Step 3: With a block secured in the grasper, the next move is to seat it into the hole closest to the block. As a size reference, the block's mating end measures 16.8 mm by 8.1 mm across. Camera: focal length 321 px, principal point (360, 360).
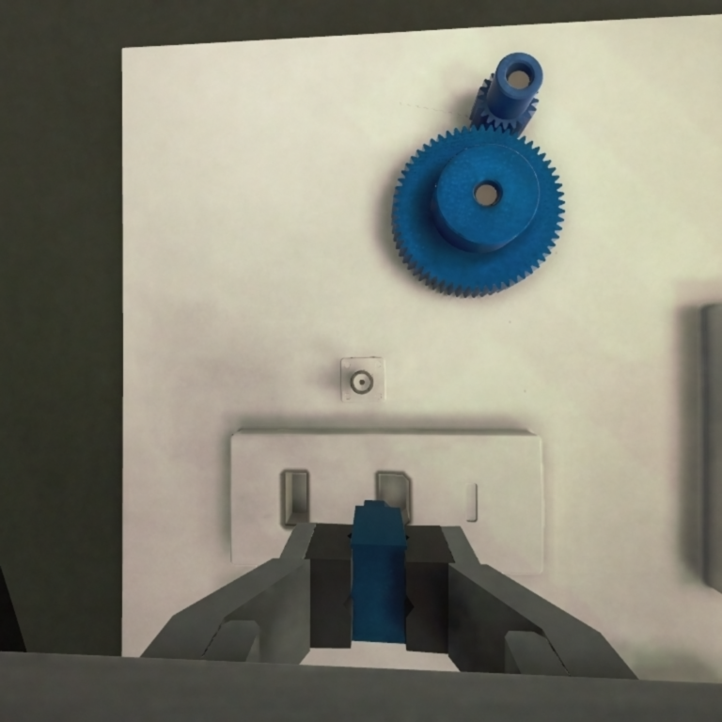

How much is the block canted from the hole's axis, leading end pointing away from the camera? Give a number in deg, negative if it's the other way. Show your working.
If it were straight, the block would be seen about 27° from end-on
It's seen about 29° from end-on
Its back end leans 29 - 27 = 2° away from the camera, so its leading end points toward the camera
Final answer: -2
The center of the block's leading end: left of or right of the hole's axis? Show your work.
Leading end at (377, 528), hole at (394, 501)
Gap along the axis ≈ 26.5 mm
Pushed straight in, it lands at (377, 492)
Its miss has a component of 16.1 px left
Scale that way ≈ 2.69 px/mm
Offset = 16.1 / 2.69 = 6.0 mm
Final answer: Left
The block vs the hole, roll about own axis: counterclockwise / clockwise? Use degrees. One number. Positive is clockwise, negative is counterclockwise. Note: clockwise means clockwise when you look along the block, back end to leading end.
+1
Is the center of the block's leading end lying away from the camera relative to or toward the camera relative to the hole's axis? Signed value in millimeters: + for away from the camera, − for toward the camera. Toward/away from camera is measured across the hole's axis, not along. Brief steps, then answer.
Leading end at (377, 528), hole at (394, 501)
Gap along the axis ≈ 26.5 mm
Pushed straight in, it lands at (377, 492)
Its miss has a component of 9.8 px toward the camera
Scale that way ≈ 2.69 px/mm
Offset = 9.8 / 2.69 = 3.6 mm
Final answer: -3.6
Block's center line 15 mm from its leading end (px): (378, 561)
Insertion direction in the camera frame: [0.05, 0.01, 1.00]
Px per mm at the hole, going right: 2.7
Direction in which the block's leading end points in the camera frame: [0.04, -0.02, 1.00]
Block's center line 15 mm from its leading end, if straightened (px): (377, 560)
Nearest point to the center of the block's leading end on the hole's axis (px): (399, 540)
